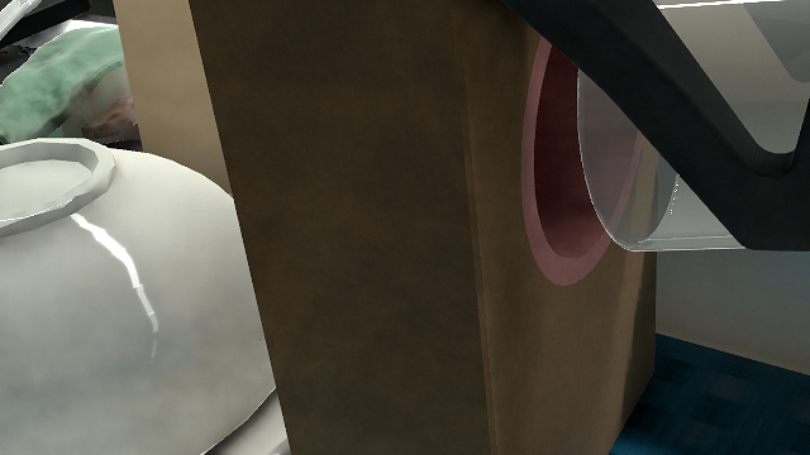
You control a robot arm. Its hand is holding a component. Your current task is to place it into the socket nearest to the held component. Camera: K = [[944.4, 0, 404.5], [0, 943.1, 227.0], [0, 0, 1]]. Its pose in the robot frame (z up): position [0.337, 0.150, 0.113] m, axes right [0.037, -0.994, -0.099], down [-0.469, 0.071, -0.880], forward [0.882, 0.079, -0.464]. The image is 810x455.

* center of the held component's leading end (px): [635, 111]
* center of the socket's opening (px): [594, 118]
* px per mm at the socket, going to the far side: 2.1
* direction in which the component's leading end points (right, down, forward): [-0.81, -0.02, 0.58]
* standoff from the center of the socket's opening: 5.4 mm
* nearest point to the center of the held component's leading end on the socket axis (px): [625, 122]
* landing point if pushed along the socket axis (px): [604, 108]
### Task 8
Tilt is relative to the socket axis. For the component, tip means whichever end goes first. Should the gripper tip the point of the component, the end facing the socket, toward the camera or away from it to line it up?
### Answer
Toward the camera
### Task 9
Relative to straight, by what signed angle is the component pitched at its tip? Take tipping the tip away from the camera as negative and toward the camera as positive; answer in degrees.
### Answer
-4°
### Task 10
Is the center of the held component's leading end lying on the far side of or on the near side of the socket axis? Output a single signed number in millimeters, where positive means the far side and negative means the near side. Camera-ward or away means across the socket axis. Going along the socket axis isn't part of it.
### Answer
4.3
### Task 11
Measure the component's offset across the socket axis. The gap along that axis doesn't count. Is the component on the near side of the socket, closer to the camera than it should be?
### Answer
No
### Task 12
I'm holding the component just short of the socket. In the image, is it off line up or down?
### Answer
up
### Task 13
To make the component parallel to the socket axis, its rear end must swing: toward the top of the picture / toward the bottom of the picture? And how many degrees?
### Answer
down, 9°
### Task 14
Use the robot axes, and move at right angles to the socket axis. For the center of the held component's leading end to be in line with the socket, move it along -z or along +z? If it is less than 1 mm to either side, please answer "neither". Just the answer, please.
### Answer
neither
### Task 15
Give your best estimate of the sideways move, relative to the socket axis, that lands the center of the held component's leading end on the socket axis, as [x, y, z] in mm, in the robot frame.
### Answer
[-4.1, 2.3, -0.1]
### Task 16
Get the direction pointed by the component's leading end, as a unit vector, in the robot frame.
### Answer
[0.49, 0.85, -0.17]
